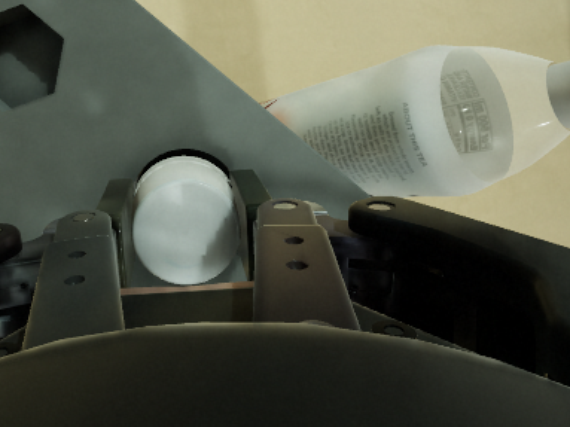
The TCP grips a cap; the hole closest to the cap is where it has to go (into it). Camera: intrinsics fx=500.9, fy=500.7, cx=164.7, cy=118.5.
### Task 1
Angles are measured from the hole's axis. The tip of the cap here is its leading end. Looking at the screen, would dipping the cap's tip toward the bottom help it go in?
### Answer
Yes
